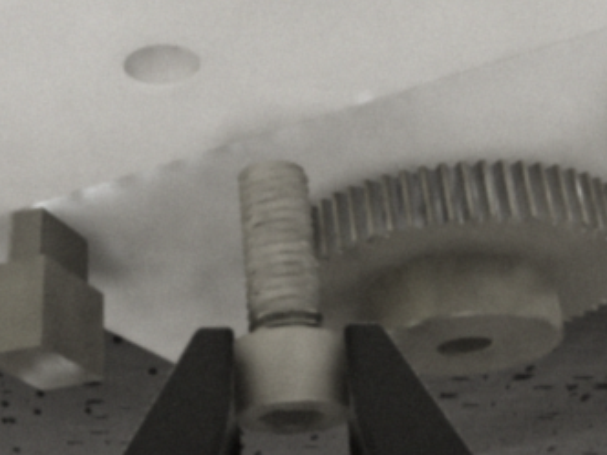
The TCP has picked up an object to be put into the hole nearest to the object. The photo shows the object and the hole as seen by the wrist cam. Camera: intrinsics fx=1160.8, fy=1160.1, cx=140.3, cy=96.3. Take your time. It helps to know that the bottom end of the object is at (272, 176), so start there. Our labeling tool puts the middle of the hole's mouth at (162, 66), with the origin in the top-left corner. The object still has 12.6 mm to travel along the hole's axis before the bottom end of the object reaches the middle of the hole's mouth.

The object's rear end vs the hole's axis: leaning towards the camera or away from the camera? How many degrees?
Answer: 0°

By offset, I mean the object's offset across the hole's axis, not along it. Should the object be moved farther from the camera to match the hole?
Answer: No

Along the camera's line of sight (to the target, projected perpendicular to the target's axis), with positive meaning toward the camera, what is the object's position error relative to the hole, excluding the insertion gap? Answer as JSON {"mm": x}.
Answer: {"mm": -5.4}
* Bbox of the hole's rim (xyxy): [124, 46, 199, 86]
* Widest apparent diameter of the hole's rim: 76 px
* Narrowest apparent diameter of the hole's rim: 40 px
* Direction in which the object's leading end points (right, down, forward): [-0.02, -0.86, 0.51]
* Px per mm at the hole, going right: 8.4
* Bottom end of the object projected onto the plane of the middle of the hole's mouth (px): (265, 84)
